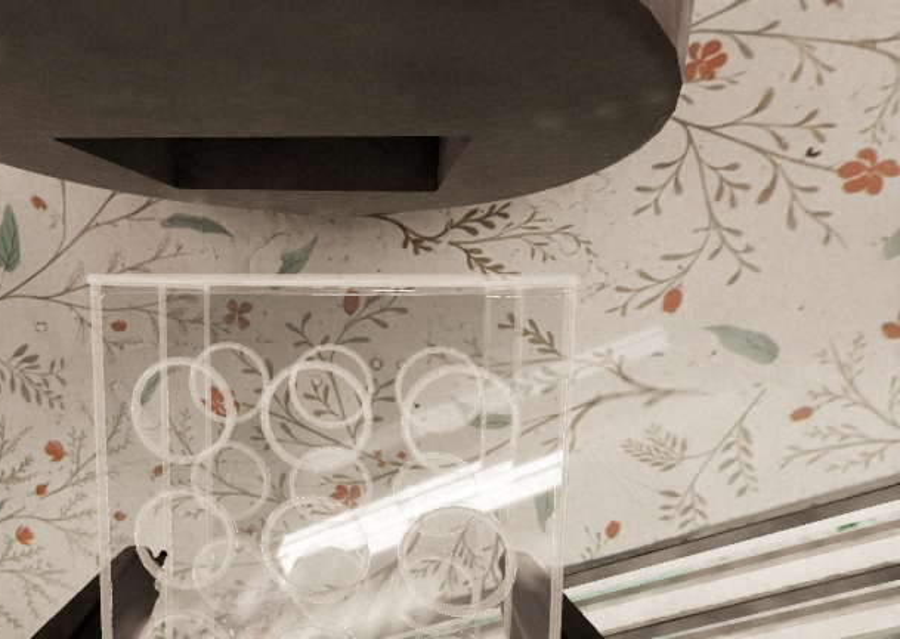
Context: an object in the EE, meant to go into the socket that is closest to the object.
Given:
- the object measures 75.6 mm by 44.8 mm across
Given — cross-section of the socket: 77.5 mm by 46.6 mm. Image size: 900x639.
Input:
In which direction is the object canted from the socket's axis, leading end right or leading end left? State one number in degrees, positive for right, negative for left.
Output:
-1.4
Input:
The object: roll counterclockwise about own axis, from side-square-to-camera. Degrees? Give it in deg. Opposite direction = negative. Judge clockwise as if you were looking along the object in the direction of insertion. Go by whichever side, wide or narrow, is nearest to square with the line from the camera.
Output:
6.6
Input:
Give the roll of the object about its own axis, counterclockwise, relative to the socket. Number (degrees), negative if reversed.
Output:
-0.8
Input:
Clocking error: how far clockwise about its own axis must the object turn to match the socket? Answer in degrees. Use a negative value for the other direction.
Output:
-0.8
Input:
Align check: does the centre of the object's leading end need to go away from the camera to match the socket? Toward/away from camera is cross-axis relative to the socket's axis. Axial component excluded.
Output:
Yes
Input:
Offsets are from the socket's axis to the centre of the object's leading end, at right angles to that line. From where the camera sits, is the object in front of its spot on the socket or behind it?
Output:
in front
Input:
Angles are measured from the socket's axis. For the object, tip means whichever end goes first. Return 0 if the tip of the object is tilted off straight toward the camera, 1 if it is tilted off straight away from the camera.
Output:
1
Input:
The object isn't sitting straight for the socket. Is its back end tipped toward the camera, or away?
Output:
Toward
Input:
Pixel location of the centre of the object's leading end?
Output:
(332, 279)
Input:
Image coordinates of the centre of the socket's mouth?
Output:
(281, 170)
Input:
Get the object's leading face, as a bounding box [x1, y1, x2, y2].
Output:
[82, 273, 583, 283]
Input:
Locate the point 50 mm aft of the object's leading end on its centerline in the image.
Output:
(330, 512)
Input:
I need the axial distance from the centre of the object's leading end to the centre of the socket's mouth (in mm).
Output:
24.7 mm
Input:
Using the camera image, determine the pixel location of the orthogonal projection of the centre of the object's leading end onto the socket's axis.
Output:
(279, 275)
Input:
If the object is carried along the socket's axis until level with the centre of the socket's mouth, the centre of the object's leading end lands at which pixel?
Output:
(336, 154)
